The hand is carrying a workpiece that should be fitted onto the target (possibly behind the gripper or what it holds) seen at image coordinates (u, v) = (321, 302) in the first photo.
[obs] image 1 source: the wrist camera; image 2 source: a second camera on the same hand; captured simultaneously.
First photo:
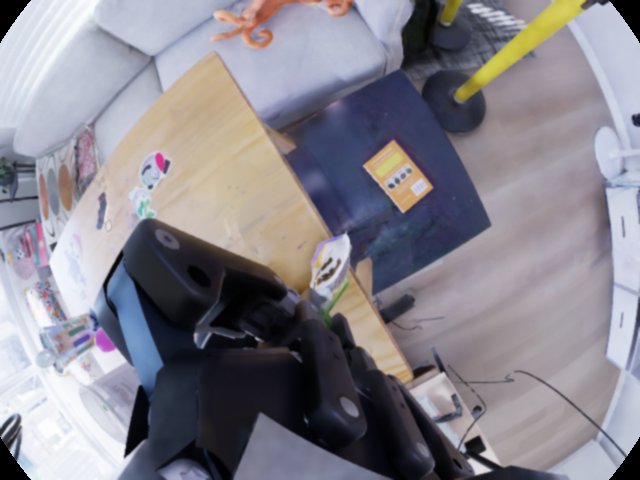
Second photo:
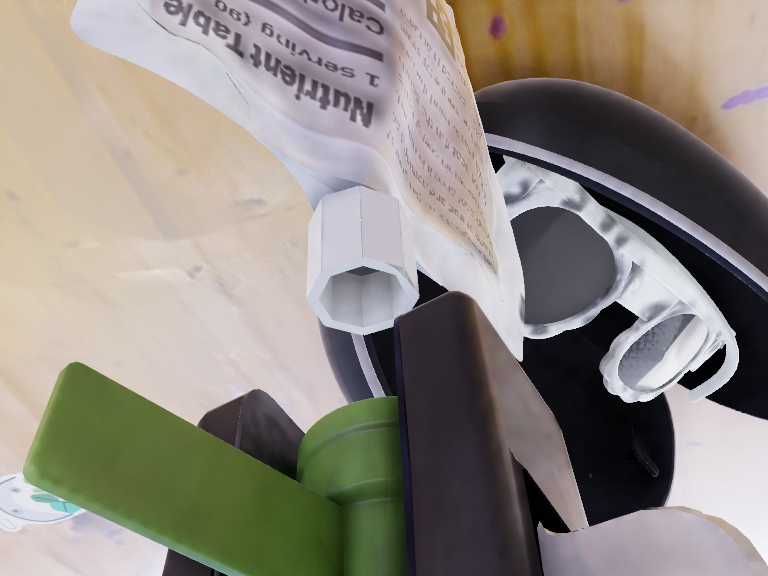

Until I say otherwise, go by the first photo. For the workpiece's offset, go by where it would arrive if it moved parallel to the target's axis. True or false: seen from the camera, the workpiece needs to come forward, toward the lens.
True
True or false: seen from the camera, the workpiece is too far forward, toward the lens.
False
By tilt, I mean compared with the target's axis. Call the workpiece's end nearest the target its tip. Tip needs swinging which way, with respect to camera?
Toward the camera.
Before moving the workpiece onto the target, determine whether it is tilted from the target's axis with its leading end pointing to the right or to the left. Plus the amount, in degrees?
Left, 1°
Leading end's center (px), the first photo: (315, 320)
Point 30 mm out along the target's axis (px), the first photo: (313, 325)
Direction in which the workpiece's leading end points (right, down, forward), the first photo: [0.09, -0.09, 0.99]
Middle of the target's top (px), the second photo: (363, 298)
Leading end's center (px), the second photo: (393, 454)
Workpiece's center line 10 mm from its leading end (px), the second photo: (394, 548)
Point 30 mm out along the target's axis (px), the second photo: (375, 549)
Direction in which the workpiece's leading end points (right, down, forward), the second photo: [0.00, -0.67, 0.74]
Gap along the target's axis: 19.6 mm
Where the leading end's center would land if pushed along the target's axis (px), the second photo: (382, 305)
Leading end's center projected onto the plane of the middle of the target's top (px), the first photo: (320, 306)
